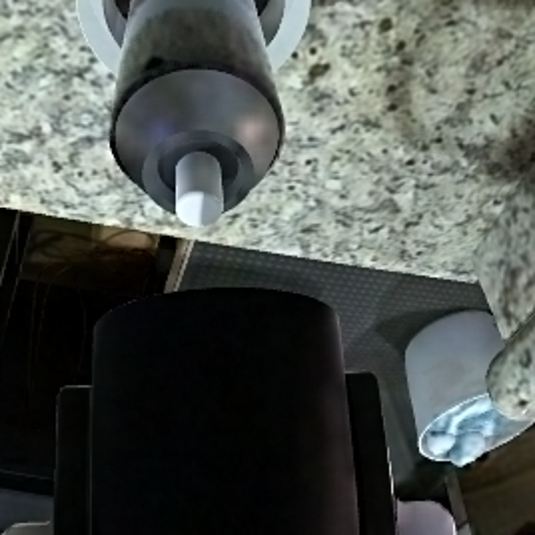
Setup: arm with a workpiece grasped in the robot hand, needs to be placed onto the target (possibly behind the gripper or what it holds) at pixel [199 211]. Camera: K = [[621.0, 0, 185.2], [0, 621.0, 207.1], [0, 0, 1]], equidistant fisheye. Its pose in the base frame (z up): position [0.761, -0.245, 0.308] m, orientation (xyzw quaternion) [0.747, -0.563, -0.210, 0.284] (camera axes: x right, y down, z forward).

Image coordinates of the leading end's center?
[216, 332]
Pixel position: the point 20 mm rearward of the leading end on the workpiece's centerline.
[220, 426]
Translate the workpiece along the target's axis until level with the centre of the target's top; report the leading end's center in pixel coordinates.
[210, 217]
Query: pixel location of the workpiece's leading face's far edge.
[216, 364]
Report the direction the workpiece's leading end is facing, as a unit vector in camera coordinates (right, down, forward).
[-0.02, -0.87, 0.49]
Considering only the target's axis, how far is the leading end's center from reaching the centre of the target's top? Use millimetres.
36.1 mm
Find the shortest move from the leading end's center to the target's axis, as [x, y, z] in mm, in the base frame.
[1.0, 3.1, 0.0]
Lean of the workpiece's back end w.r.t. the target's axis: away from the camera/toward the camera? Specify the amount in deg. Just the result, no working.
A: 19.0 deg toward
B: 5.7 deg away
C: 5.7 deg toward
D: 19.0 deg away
D
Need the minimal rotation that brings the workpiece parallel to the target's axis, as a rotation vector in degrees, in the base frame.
[-6, 18, 0]
